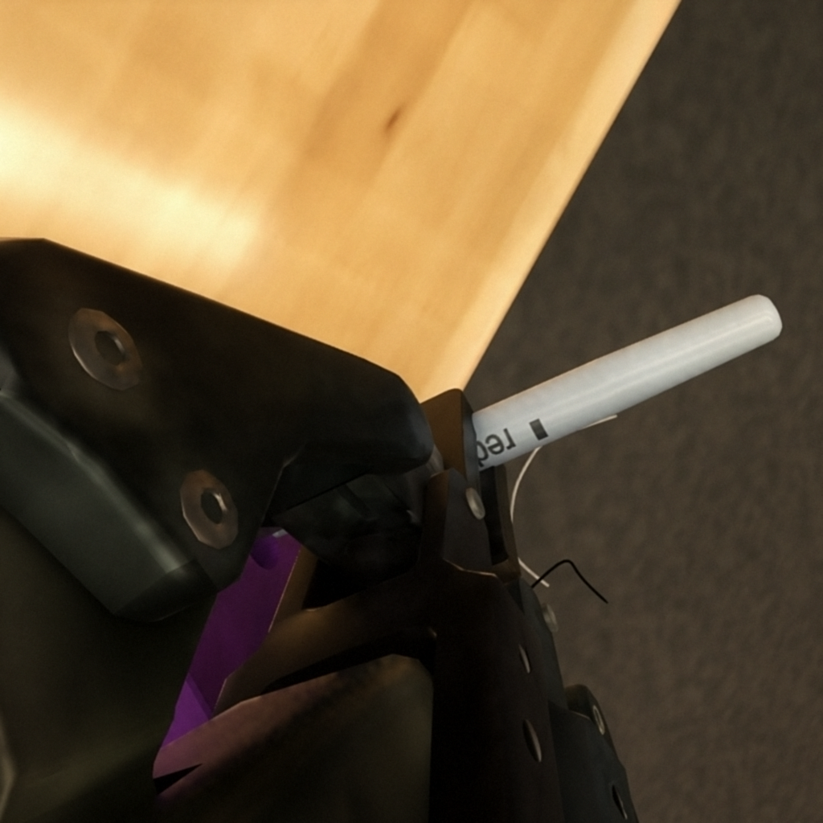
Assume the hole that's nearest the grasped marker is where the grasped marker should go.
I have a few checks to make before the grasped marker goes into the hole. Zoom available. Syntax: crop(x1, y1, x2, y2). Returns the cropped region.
crop(180, 460, 300, 580)
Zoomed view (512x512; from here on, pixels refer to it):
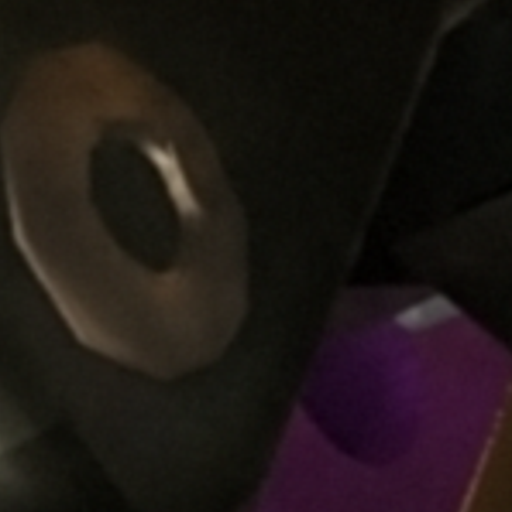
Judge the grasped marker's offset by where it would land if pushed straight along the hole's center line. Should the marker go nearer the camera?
Yes
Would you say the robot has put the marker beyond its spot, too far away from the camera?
Yes
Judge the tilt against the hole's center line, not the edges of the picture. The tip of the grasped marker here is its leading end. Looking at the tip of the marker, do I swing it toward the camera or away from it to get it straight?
Toward
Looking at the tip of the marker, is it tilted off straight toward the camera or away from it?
Away
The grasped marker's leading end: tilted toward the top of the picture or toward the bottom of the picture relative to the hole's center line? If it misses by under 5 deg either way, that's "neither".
neither
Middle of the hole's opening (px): (344, 339)
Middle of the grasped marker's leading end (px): (396, 312)
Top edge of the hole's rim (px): (291, 216)
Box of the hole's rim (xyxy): [260, 215, 422, 466]
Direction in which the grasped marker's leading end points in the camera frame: [-0.86, 0.41, 0.31]
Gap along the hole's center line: 1.8 mm
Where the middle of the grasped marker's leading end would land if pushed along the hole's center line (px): (367, 326)
